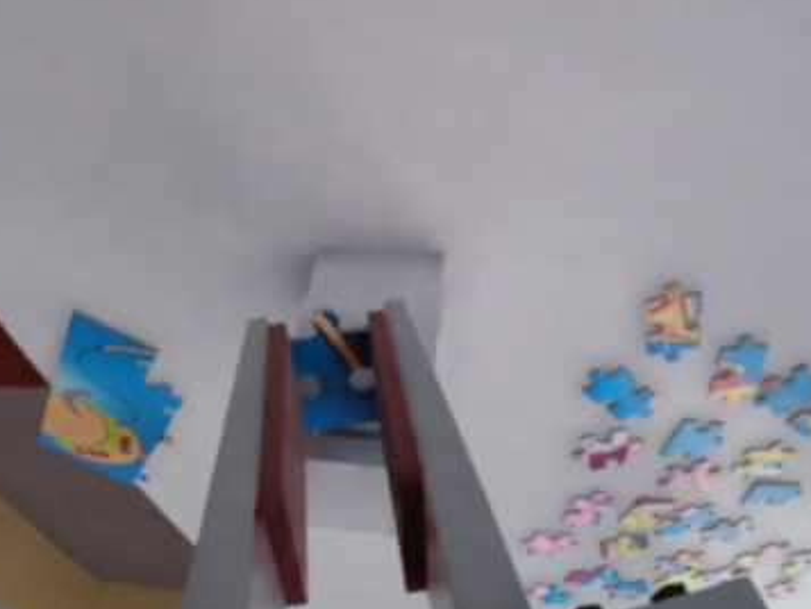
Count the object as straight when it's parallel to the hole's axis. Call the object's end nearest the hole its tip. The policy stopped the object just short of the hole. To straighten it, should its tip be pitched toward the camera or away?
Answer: Its tip should be pitched away from the camera.
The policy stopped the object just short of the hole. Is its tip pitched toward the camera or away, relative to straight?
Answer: Its tip is pitched toward the camera.
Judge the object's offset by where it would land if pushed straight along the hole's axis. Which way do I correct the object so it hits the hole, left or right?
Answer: right
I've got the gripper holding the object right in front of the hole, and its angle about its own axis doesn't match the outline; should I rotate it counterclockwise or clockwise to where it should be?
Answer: Rotate it 15° clockwise.
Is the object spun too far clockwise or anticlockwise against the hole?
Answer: anticlockwise
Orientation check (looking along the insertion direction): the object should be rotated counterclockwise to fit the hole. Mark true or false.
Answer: False
